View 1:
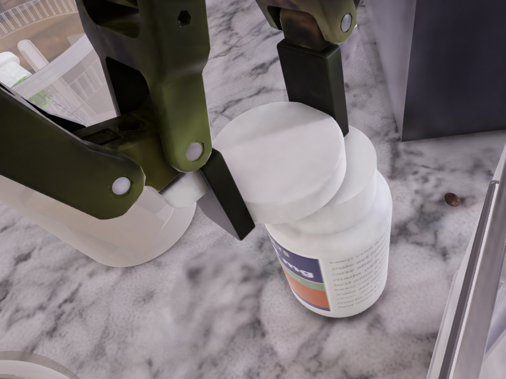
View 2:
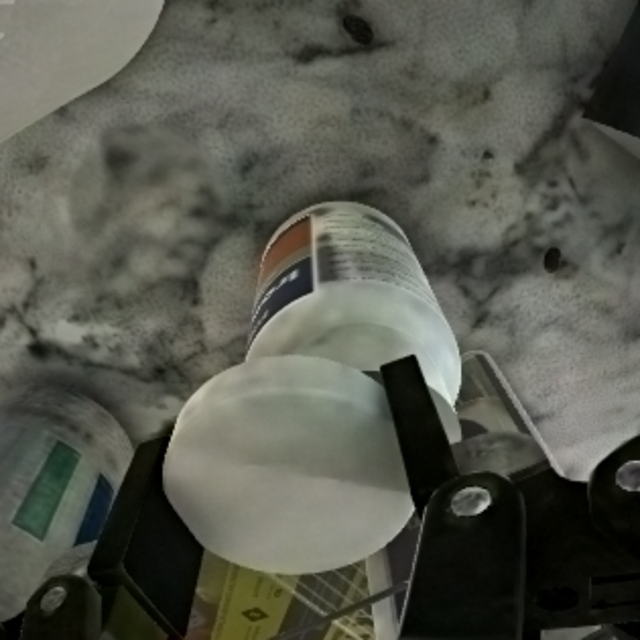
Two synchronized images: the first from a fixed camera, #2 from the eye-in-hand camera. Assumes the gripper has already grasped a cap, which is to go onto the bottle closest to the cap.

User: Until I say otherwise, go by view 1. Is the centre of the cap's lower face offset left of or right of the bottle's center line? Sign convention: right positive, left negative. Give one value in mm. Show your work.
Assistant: Leading end at (278, 168), bottle at (317, 160)
Gap along the axis ≈ 3.0 mm
Pushed straight on, it lands at (280, 173)
Its miss has a component of 39.2 px left
Scale that way ≈ 2.8 px/mm
Offset = 39.2 / 2.8 = 14.0 mm
Answer: -14.0

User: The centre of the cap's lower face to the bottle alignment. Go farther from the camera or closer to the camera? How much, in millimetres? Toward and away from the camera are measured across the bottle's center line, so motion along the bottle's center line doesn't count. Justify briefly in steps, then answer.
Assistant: View 1: leading end at (278, 168), bottle at (317, 160)
View 2: leading end at (292, 458), bottle at (362, 456)
Let g be the gap along the axis, d the offset away from view 1's camera, and s the offset to the right in view 1
s ≈ -14.0 mm
In view 1 it looks -0.5 mm out along the axis: 0.65 g + 0.75 d + 0.06 s = -0.5
In view 2 it looks -1.4 mm out along the axis: 0.66 g - 0.66 d + 0.35 s = -1.4
Solving: g = 3.1 mm, d = -2.2 mm
Answer: Farther, 2.2 mm
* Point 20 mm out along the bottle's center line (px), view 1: (311, 120)
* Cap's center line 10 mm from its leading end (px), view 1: (273, 149)
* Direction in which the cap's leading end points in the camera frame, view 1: [0.24, 0.60, 0.77]
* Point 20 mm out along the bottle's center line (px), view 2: (371, 530)
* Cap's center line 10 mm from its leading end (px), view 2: (291, 494)
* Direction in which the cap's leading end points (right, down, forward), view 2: [0.07, -0.38, 0.92]
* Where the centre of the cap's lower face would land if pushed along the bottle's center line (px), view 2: (292, 448)

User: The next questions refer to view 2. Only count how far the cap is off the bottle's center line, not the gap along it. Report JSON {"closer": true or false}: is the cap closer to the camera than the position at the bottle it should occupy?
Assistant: {"closer": true}

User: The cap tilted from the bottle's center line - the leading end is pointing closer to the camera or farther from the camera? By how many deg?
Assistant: Farther, 1 deg
